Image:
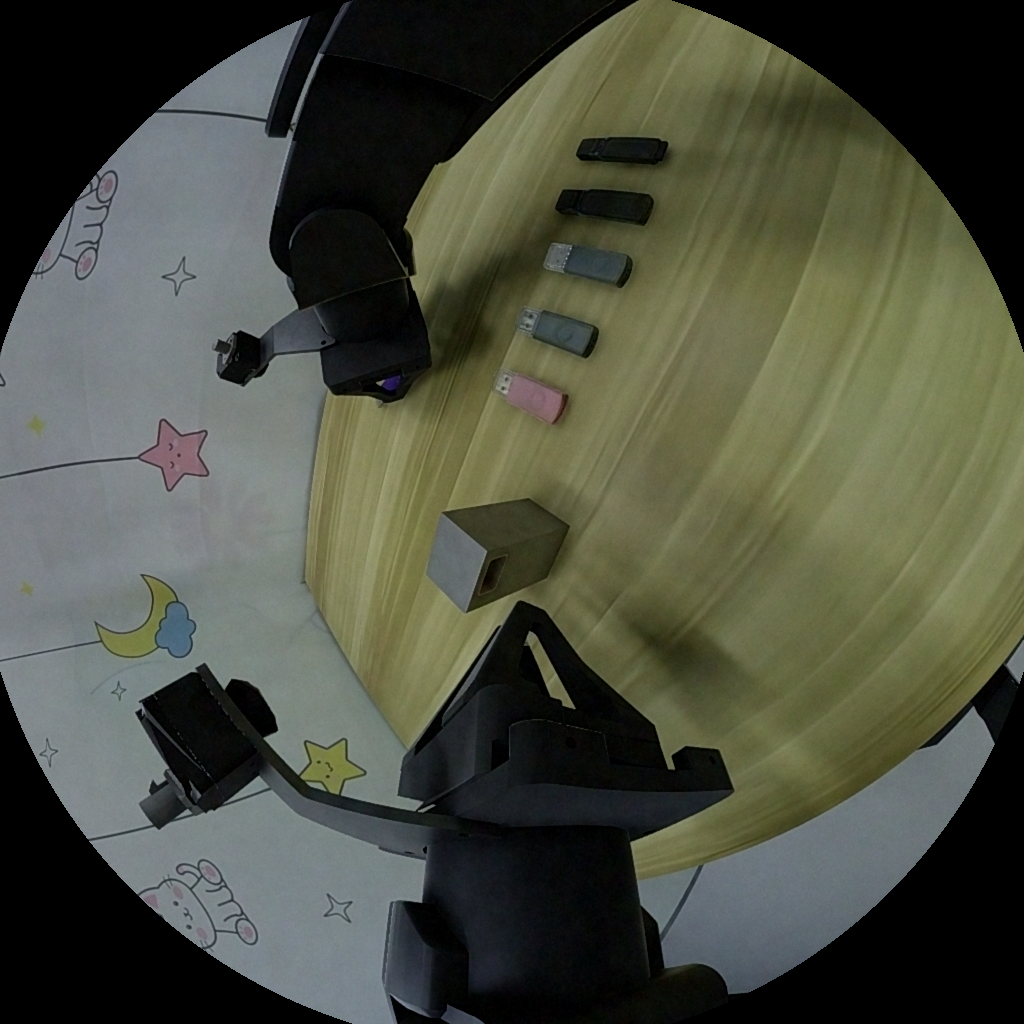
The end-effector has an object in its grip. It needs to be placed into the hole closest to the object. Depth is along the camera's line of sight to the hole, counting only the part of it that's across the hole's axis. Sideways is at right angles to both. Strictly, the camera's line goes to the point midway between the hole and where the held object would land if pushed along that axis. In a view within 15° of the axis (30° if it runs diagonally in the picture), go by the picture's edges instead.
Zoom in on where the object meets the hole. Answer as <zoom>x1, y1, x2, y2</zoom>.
<zoom>440, 530, 580, 670</zoom>
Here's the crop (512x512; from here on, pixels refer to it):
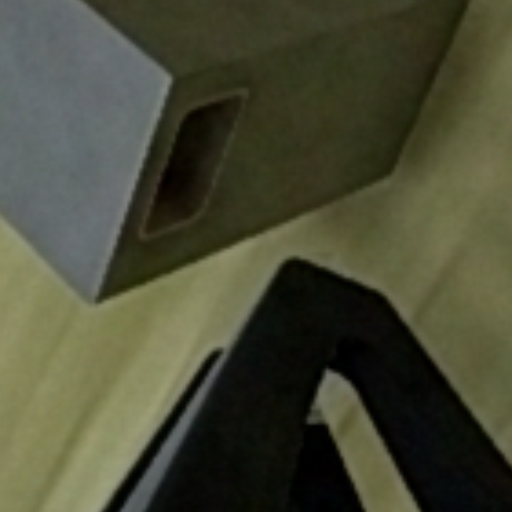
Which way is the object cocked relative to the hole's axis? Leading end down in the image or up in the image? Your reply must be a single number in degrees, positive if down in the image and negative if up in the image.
-15
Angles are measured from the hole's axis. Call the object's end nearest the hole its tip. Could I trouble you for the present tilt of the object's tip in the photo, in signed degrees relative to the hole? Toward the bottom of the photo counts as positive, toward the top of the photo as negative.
-15°
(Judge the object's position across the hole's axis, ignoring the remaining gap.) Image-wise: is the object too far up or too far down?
Too far down
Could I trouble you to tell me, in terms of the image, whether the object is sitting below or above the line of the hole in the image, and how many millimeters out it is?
Below, 4.6 mm
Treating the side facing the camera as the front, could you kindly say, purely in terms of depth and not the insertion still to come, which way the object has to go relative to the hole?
Toward the front
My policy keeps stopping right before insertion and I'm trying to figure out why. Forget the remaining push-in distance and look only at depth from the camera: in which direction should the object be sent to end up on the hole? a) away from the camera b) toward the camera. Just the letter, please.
b
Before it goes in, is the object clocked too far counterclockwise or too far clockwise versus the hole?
clockwise
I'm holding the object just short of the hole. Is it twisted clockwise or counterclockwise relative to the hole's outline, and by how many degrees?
Clockwise, 9 degrees.
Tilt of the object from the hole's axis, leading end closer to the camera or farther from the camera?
farther
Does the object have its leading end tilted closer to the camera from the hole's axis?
no
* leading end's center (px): [285, 293]
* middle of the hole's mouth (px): [193, 165]
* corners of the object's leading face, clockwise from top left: [296, 250], [340, 250], [275, 333], [231, 335]
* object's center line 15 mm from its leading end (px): [340, 383]
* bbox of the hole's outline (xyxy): [139, 91, 247, 238]
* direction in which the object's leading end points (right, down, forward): [-0.44, -0.60, 0.67]
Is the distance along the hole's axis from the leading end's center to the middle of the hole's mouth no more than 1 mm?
no
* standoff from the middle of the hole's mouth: 16.0 mm
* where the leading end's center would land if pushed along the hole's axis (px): [201, 220]
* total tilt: 18°
